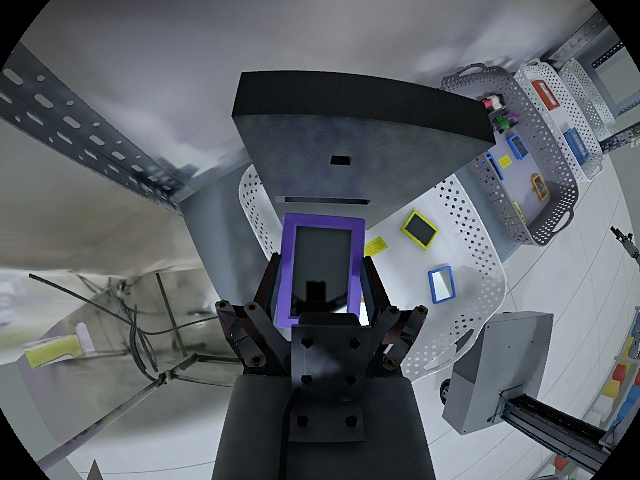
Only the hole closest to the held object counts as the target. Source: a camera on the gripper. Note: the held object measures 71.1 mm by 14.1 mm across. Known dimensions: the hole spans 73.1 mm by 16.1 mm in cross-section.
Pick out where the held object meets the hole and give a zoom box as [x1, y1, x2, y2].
[200, 150, 390, 340]
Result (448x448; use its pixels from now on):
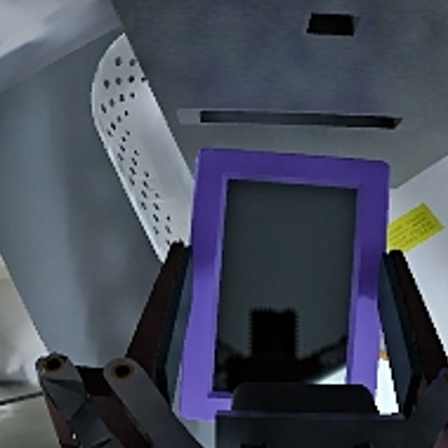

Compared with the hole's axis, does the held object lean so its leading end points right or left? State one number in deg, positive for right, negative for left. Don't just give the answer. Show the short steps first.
Leading end at (294, 155)
50 mm back along its center line: (285, 291)
If it were straight, that would be at (292, 291)
The difference has a component of 7.8 px left
At about 2.78 px/mm, that's 7.8 / 2.78 = 2.8 mm
Its back end leans asin(2.8 / 50) = 3° that way, so its leading end points right
=> 3

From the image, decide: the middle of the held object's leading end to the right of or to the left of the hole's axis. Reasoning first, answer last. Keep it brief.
Leading end at (294, 155), hole at (301, 119)
Gap along the axis ≈ 11.6 mm
Pushed straight in, it lands at (294, 125)
Its miss has a component of 6.3 px left
Scale that way ≈ 2.73 px/mm
Offset = 6.3 / 2.73 = 2.3 mm
=> left
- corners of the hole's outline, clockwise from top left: (197, 110), (405, 117), (394, 129), (201, 122)
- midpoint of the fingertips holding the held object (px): (286, 260)
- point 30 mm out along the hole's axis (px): (300, 201)
